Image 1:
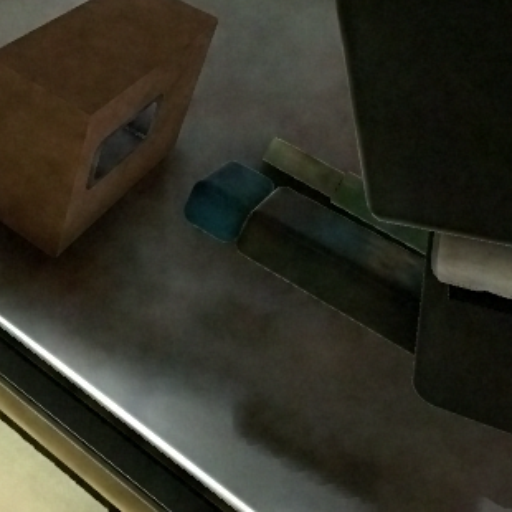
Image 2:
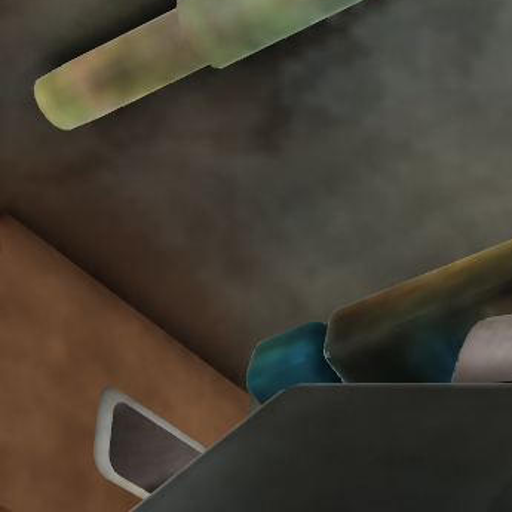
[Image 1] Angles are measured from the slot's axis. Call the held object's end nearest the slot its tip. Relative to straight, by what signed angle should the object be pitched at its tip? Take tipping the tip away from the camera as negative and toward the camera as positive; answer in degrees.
+2°
